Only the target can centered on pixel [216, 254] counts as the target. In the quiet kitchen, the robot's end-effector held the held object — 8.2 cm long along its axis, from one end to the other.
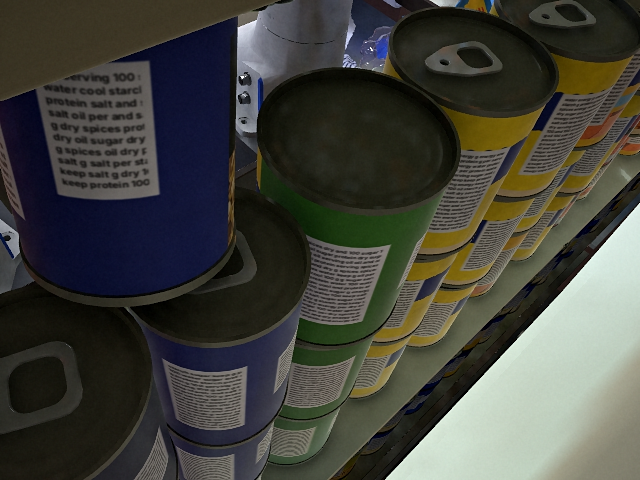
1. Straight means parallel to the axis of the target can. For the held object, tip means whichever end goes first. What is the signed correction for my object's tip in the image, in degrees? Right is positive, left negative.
2°

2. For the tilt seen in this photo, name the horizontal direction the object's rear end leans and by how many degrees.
Right, 2°

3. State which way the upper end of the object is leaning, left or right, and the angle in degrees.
Right, 2 degrees

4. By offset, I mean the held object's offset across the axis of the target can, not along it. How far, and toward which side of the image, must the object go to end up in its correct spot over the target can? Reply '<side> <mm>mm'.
right 20.7mm

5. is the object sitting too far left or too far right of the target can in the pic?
too far left

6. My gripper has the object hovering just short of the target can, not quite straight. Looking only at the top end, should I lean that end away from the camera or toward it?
Toward the camera.

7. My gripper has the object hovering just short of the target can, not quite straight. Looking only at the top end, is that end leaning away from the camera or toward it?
Away from the camera.

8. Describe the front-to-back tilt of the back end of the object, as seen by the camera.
Leaning away from the camera
